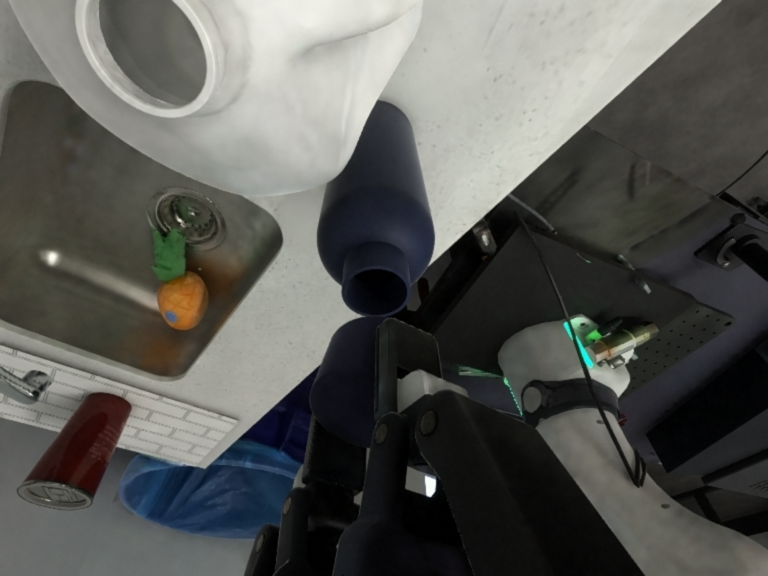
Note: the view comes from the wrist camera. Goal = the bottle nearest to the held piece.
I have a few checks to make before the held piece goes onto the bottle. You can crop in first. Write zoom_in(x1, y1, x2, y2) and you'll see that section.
zoom_in(230, 180, 540, 490)
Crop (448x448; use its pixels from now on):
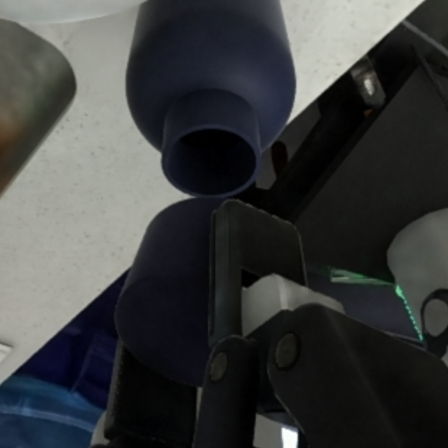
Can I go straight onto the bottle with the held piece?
Not yet. Swing the held piece's back end 10 degrees right and 7 degrees farther from the camera, pivoting on its leading end. Move the held piece 1.9 mm left and 13.1 mm farther from the camera. Then push it straight on.
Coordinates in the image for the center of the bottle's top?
(211, 163)
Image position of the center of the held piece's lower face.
(218, 255)
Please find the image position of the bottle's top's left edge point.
(160, 164)
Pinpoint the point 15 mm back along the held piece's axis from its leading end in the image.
(209, 296)
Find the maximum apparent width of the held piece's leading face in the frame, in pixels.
154
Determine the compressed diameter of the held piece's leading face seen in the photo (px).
110
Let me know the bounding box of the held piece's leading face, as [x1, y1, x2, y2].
[144, 194, 296, 307]
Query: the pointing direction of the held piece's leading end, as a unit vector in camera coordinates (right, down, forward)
[0.15, -0.56, 0.82]
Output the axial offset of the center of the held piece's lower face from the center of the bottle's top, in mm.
52.1
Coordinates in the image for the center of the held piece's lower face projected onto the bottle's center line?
(212, 283)
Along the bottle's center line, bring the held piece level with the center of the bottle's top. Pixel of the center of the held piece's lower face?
(216, 135)
